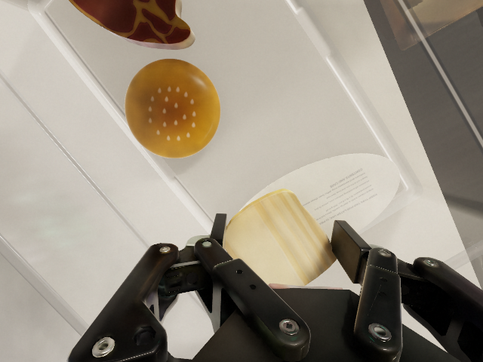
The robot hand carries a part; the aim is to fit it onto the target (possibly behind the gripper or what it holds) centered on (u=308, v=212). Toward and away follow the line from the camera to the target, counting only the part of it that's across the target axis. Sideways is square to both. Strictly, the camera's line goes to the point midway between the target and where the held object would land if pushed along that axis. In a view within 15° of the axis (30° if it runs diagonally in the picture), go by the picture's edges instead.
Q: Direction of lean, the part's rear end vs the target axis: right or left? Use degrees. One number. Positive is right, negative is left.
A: 5

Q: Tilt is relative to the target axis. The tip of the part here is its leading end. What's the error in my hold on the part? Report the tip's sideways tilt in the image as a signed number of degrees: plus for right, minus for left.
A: -5°

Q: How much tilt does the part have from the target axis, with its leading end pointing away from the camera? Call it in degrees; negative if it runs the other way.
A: 1

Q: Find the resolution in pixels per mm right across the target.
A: 1.3

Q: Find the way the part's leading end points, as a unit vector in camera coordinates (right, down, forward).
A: [-0.01, -0.17, 0.99]

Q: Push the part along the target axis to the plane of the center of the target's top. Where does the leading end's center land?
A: (274, 226)
